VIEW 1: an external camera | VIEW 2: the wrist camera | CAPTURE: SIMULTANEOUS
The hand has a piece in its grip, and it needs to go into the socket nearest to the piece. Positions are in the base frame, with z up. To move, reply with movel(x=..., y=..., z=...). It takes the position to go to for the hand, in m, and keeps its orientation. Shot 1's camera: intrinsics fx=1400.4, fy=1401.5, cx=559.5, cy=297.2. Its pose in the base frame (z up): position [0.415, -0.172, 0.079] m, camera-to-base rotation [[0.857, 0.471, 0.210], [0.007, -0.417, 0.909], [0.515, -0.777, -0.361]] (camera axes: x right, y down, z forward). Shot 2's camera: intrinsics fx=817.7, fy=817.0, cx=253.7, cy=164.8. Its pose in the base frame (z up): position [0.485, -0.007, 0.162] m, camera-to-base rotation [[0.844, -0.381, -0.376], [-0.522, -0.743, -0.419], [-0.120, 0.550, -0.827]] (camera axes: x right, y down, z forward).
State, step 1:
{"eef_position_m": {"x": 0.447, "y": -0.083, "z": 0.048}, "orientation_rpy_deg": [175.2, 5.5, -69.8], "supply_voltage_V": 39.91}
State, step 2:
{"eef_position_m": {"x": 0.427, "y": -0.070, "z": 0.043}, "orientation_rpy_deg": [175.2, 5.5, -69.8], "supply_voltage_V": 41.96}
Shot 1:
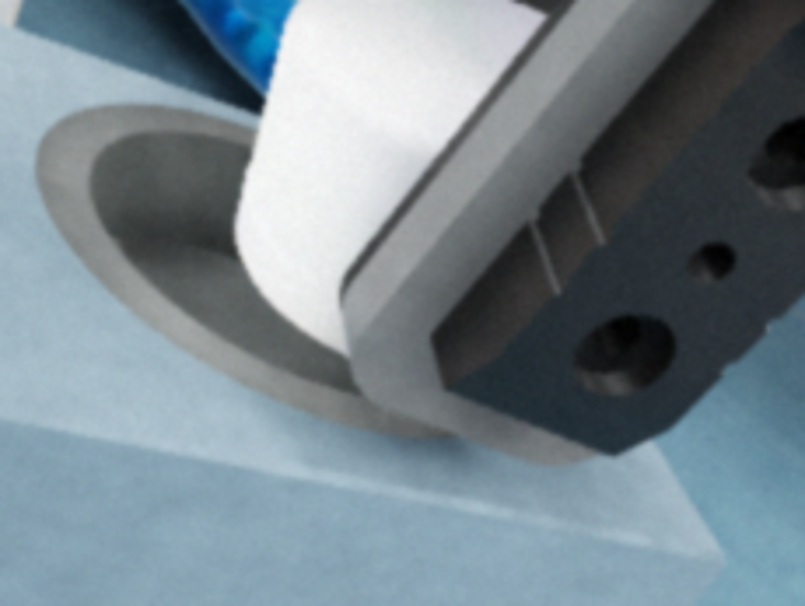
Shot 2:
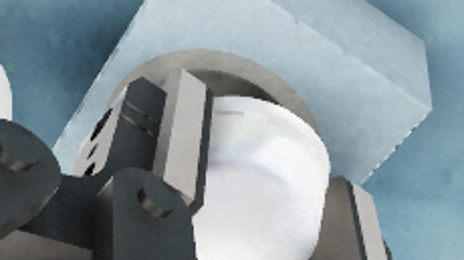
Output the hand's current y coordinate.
-0.070 m
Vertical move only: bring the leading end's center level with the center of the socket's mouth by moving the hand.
movel(x=0.427, y=-0.070, z=0.038)
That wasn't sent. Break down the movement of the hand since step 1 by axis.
{"x": -0.020, "y": 0.013, "z": -0.005}
